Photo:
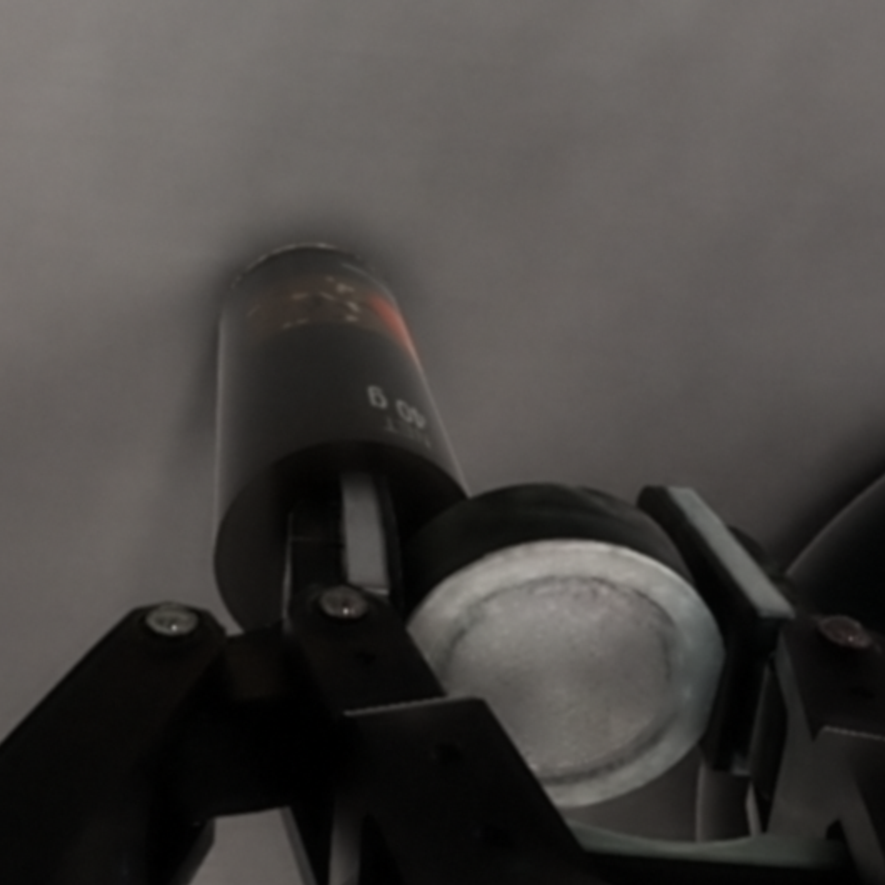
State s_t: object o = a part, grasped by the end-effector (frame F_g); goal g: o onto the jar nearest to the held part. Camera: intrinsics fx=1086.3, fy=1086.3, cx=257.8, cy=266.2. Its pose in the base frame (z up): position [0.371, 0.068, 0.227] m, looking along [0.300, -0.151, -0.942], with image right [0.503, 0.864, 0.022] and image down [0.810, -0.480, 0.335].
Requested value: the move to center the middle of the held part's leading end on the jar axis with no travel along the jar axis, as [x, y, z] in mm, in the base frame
[-7.6, -21.2, 0.0]

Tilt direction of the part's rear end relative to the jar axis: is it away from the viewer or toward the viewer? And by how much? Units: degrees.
Away, 1°

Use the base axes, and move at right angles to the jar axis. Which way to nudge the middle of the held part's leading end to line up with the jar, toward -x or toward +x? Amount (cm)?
-x, 0.76 cm

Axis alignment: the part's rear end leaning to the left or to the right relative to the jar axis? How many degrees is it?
Left, 3°

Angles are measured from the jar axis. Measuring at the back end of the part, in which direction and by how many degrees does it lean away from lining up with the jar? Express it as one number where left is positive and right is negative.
+3°

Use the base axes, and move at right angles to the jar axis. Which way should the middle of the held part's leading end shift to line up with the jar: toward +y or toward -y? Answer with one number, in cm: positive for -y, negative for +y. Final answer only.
2.12

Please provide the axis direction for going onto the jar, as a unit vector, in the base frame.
[0.00, 0.00, -1.00]

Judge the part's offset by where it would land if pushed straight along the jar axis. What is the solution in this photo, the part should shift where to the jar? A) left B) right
A
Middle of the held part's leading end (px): (532, 614)
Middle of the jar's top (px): (349, 560)
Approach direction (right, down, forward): [-0.02, -0.34, 0.94]
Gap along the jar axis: 1.85 cm
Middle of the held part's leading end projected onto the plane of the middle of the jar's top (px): (499, 534)
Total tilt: 3°
